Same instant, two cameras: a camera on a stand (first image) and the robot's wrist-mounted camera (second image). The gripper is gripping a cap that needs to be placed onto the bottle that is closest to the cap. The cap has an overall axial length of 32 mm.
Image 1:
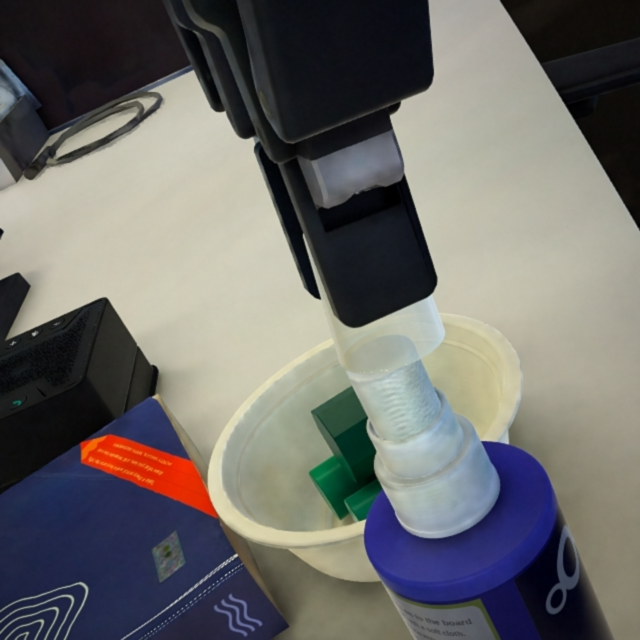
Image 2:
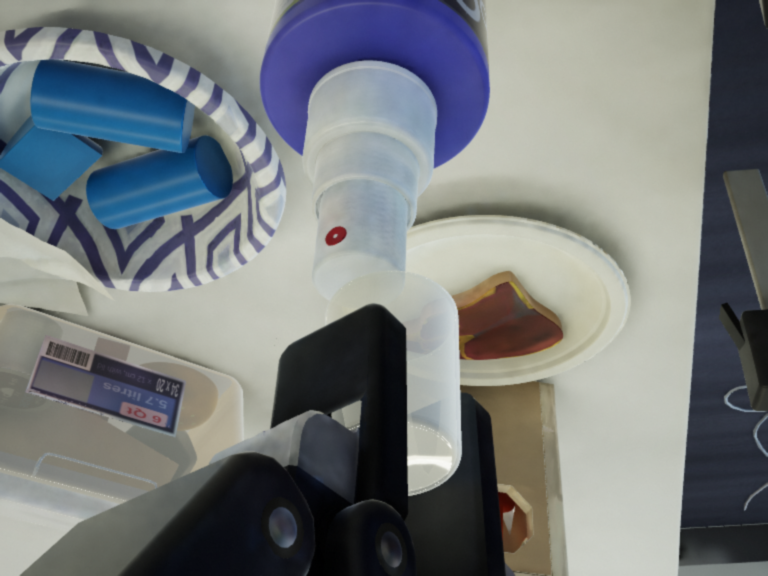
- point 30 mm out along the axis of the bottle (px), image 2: (344, 428)
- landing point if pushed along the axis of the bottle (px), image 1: (400, 362)
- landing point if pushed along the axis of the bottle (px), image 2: (392, 298)
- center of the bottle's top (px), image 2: (358, 283)
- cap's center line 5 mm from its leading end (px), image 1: (385, 326)
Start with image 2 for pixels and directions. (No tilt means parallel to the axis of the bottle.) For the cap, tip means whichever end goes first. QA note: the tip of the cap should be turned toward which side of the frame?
Right
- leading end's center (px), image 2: (391, 319)
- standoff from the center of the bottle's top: 5 mm
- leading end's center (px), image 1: (392, 346)
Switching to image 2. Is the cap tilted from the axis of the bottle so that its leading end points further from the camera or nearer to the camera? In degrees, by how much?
further, 10°
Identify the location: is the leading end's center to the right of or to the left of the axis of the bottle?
right
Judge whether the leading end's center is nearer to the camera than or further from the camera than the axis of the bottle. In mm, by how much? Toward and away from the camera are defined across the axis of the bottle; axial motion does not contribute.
further, 4 mm
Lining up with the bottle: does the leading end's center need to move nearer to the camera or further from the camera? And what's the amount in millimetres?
nearer, 4 mm
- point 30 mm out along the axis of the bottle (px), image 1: (326, 250)
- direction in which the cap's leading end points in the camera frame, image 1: [0.31, 0.88, 0.35]
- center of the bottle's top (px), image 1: (378, 356)
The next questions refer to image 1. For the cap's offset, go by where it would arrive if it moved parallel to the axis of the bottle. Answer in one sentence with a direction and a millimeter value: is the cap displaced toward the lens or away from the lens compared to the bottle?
It is displaced 7 mm toward the lens.
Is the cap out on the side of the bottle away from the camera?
No
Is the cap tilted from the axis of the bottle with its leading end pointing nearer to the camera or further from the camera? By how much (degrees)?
nearer, 7°
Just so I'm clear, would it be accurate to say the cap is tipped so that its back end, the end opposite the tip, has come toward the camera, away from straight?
No
